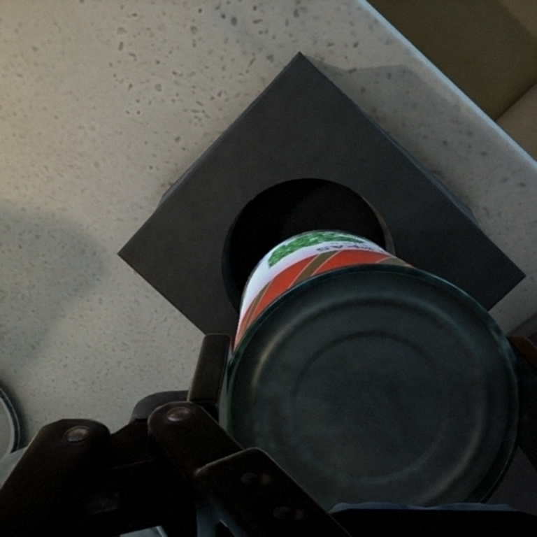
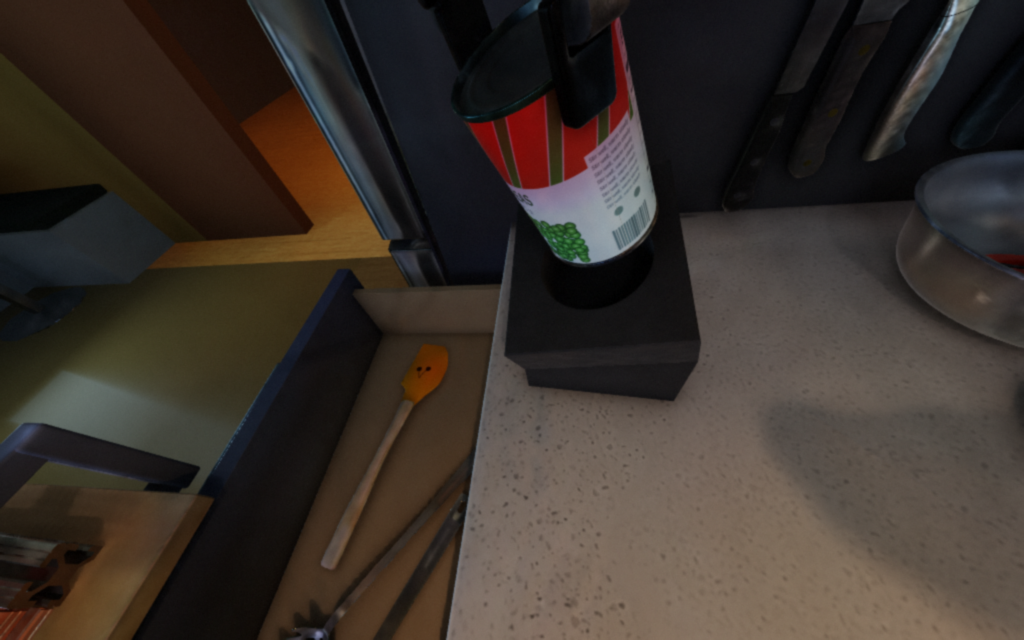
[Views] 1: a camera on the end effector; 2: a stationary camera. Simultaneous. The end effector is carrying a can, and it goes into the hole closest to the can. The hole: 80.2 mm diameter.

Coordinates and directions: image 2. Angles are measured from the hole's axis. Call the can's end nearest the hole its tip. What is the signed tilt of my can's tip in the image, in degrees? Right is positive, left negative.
4°
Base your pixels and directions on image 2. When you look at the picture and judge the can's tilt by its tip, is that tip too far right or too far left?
The tip is too far right.
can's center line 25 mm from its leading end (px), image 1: [332, 329]
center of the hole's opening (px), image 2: [593, 258]
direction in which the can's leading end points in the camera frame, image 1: [0.00, -0.14, 0.99]
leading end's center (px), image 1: [326, 315]
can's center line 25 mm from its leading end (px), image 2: [587, 194]
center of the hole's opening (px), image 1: [307, 266]
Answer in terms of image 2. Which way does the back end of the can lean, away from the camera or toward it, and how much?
Away from the camera, 2 degrees.
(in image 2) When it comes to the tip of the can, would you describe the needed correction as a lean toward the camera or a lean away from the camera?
Away
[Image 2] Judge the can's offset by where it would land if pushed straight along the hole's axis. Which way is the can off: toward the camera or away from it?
Away from the camera, 16.0 mm.
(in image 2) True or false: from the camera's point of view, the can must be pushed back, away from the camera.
False
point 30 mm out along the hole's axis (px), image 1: [308, 278]
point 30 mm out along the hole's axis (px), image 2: [582, 233]
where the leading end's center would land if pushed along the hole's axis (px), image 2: [603, 235]
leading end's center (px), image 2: [598, 220]
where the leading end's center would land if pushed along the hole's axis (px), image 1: [324, 305]
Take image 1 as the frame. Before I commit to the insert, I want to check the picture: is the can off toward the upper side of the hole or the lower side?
It's off toward the lower side in the picture.
